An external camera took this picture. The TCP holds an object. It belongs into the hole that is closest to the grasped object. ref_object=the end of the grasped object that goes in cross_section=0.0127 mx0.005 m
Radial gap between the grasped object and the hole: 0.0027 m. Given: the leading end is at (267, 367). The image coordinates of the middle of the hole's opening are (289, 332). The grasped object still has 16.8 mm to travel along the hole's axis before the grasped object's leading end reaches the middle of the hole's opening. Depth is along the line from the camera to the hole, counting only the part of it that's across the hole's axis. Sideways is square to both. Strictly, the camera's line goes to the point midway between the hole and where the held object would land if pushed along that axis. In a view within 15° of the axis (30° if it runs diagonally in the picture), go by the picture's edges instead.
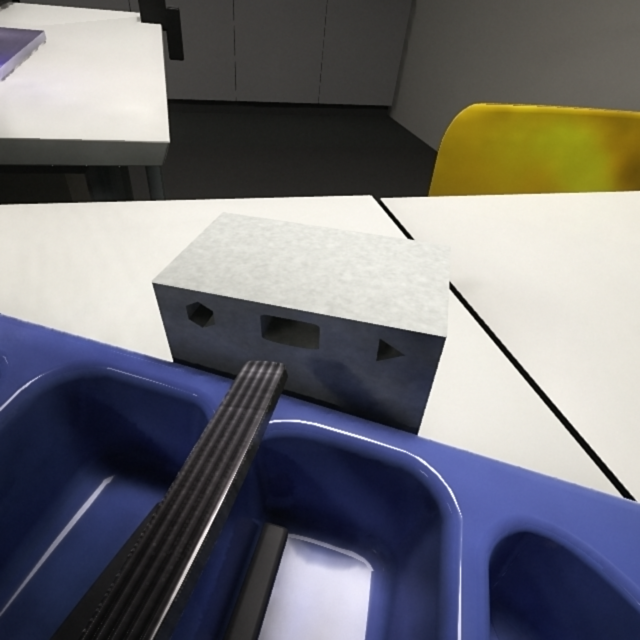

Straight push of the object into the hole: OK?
Not yet. Twist the object 11° clockwise, as seen from its tail end. Then guide it straight in.

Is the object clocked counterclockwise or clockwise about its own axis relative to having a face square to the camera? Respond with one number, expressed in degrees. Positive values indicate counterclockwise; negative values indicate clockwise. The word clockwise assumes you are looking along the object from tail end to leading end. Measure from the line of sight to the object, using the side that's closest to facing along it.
33
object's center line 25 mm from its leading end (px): (225, 447)
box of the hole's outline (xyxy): [260, 314, 319, 349]
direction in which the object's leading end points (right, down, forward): [0.28, -0.61, 0.74]
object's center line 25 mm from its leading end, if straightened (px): (228, 446)
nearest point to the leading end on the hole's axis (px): (270, 372)
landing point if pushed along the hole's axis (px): (287, 327)
